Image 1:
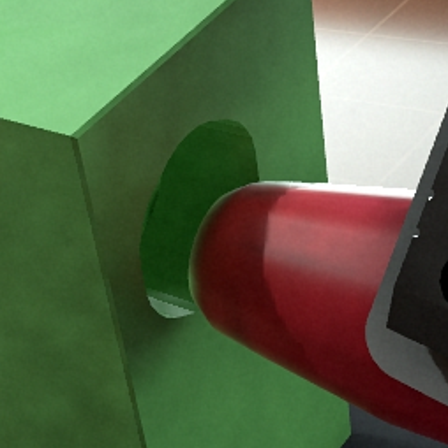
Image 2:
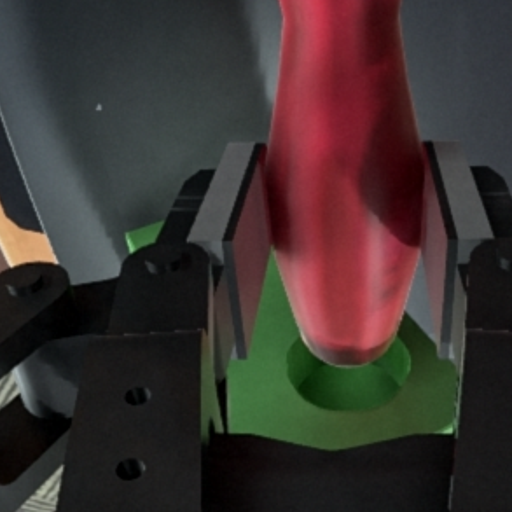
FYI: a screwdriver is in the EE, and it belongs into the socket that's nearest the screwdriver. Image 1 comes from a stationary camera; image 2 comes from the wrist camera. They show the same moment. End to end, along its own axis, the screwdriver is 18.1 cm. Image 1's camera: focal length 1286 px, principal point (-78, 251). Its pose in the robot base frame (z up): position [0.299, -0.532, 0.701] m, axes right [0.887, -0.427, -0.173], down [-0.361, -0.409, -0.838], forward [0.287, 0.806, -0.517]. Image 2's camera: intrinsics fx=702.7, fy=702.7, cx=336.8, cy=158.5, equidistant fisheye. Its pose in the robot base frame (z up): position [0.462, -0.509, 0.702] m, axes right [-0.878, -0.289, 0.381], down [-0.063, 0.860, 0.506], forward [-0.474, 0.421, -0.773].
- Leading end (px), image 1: (215, 248)
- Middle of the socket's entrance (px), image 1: (202, 219)
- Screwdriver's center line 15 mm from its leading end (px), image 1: (316, 277)
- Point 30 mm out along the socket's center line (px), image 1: (413, 280)
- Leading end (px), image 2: (349, 342)
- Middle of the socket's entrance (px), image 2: (347, 361)
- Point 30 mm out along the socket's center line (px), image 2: (344, 264)
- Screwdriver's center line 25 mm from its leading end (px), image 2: (347, 262)
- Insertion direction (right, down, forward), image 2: [0.03, 0.83, 0.56]
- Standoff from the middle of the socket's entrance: 3.0 mm
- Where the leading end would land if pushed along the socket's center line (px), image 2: (349, 350)
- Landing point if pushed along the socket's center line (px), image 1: (196, 243)
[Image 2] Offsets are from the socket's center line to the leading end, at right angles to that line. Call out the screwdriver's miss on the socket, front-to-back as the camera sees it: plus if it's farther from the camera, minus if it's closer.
+3.3 mm
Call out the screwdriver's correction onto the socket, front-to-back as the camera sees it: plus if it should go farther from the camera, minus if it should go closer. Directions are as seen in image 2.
-3.3 mm
